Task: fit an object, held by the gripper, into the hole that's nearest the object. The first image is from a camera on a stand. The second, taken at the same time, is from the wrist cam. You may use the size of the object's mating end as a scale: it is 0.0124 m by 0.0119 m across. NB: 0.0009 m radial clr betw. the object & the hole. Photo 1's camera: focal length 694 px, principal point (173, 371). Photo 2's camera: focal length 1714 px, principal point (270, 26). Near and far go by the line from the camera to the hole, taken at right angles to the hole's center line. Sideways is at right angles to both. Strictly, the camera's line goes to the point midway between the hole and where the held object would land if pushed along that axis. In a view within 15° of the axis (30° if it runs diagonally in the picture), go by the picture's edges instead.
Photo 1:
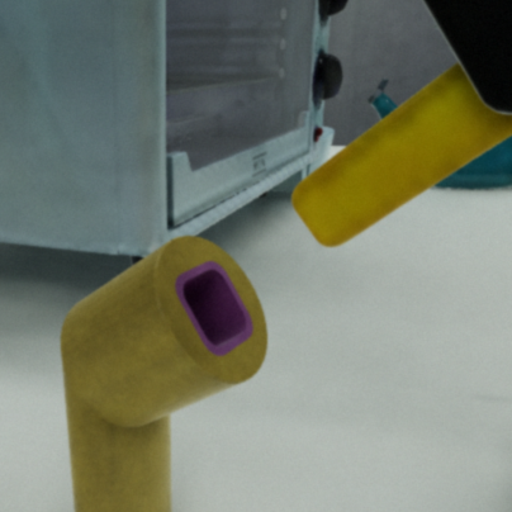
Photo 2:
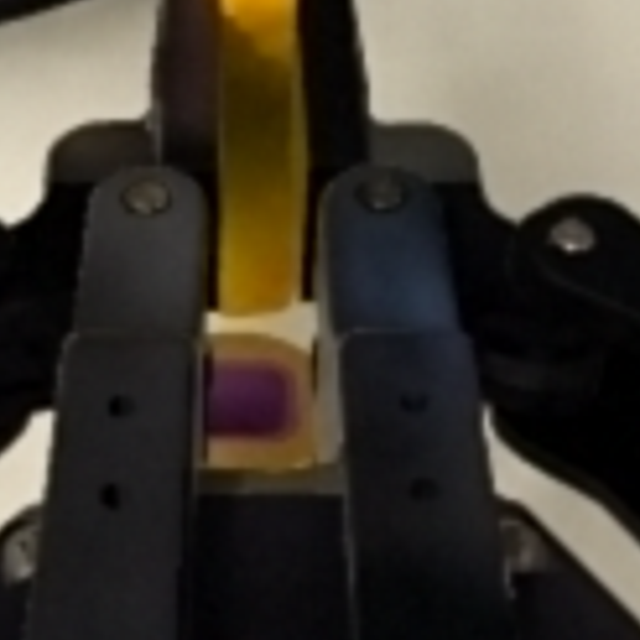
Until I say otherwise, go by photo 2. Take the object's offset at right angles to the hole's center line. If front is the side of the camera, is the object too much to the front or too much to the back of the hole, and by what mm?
Too much to the front, 5.1 mm.
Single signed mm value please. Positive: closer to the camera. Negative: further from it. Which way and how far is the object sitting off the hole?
5.1
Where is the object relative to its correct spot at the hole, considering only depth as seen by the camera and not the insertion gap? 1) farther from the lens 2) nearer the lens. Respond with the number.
2
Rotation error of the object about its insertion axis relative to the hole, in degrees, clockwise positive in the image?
-7.4
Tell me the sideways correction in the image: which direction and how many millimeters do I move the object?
Left, 0.7 mm
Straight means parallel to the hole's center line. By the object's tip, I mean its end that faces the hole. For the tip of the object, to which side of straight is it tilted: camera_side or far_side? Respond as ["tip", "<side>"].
["tip", "far_side"]
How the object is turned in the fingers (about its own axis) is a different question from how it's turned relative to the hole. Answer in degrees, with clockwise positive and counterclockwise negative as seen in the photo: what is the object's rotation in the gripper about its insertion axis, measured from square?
-9.2°
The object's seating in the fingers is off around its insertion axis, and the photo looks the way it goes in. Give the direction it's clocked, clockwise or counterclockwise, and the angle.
counterclockwise, 9.2°
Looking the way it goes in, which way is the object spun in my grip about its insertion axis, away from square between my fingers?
Counterclockwise
